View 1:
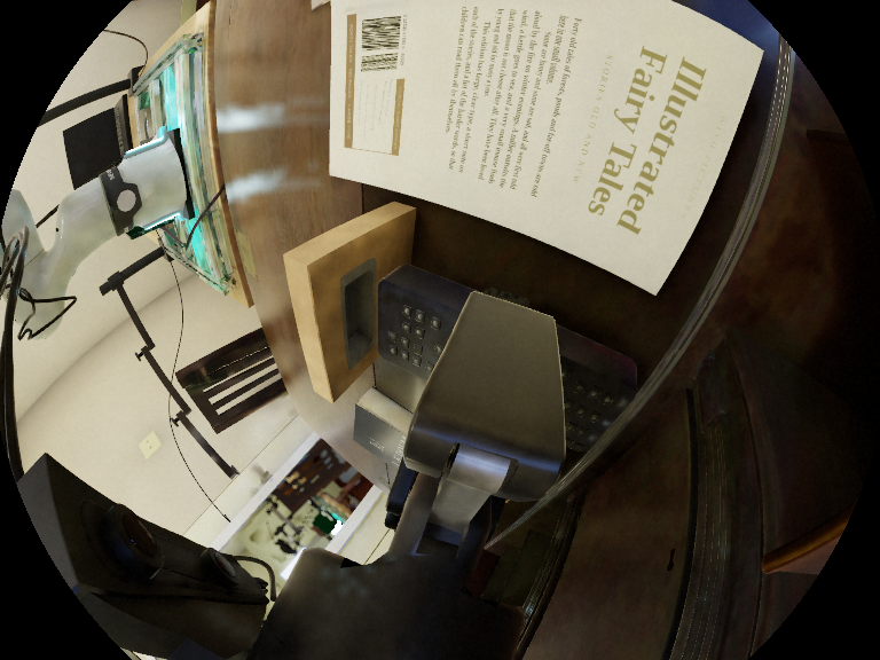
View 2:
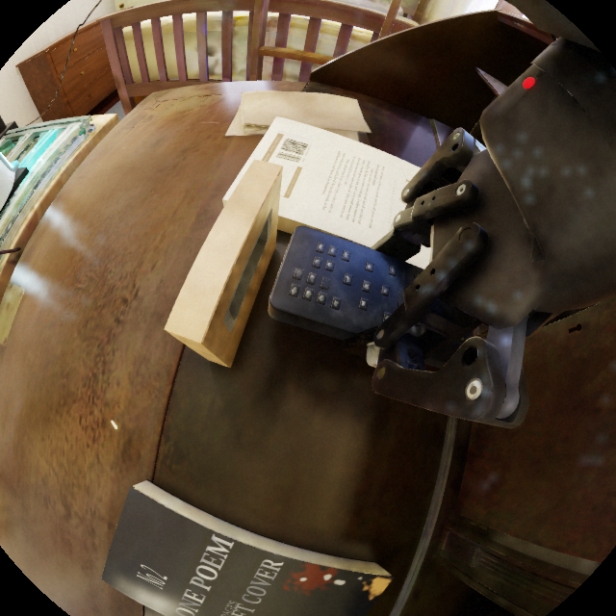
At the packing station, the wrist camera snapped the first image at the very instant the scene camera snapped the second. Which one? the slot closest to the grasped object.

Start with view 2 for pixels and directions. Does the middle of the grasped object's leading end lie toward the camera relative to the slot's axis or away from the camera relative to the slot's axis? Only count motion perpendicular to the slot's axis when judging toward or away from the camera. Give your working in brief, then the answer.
View 2: leading end at x=280, y=269, slot at x=250, y=269
View 1: leading end at x=388, y=310, slot at x=360, y=317
Let g be the gap along the axis, d the offset away from view 2's camera, and s the offset downward in view 2
s ≈ -5.4 mm
In view 2 it looks 17.5 mm out along the axis: 0.98 g + 0.2 d = 17.5
In view 1 it looks -10.9 mm across the axis (down is positive): -0.97 d + 0.25 s = -10.9
Solving: g = 15.8 mm, d = 9.8 mm
Answer: away

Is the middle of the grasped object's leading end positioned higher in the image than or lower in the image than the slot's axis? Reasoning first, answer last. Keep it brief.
Leading end at x=280, y=269, slot at x=250, y=269
Gap along the axis ≈ 15.8 mm
Pushed straight in, it lands at x=256, y=261
Its miss has a component of 9.1 px up in the image
Scale that way ≈ 1.69 px/mm
Offset = 9.1 / 1.69 = 5.4 mm
Answer: higher

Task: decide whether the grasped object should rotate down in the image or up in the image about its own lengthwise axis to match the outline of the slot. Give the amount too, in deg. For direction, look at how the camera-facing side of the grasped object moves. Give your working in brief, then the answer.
Across its leading end, its midline runs from x=266, y=309 to x=293, y=235
Matched to the slot, that would run from x=266, y=309 to x=293, y=234
So it's rolled about 1° up in the image
Answer: down, 1 degree

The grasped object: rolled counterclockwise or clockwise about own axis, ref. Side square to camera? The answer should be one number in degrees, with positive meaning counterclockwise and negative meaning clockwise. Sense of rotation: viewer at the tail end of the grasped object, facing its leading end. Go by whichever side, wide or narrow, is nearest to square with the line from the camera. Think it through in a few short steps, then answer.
Across its leading end, its midline runs from x=266, y=309 to x=293, y=235
Square to the camera, that would run from x=267, y=311 to x=294, y=227
So it's rolled about 28° clockwise
Answer: -28

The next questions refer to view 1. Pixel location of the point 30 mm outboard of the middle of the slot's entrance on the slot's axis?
x=401, y=339

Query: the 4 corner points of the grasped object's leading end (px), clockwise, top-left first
x=377, y=280, x=401, y=262, x=396, y=334, x=377, y=354

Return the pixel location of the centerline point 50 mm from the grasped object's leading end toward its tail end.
x=466, y=346

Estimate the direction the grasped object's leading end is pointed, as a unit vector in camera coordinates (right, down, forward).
[-0.88, -0.40, 0.27]

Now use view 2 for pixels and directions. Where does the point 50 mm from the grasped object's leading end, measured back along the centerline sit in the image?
x=358, y=294

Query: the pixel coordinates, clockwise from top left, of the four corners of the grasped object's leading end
x=295, y=225, x=291, y=244, x=266, y=315, x=267, y=302

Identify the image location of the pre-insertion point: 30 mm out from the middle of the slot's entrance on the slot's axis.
x=300, y=285

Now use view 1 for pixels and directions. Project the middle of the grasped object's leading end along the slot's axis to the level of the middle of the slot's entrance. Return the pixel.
x=366, y=300
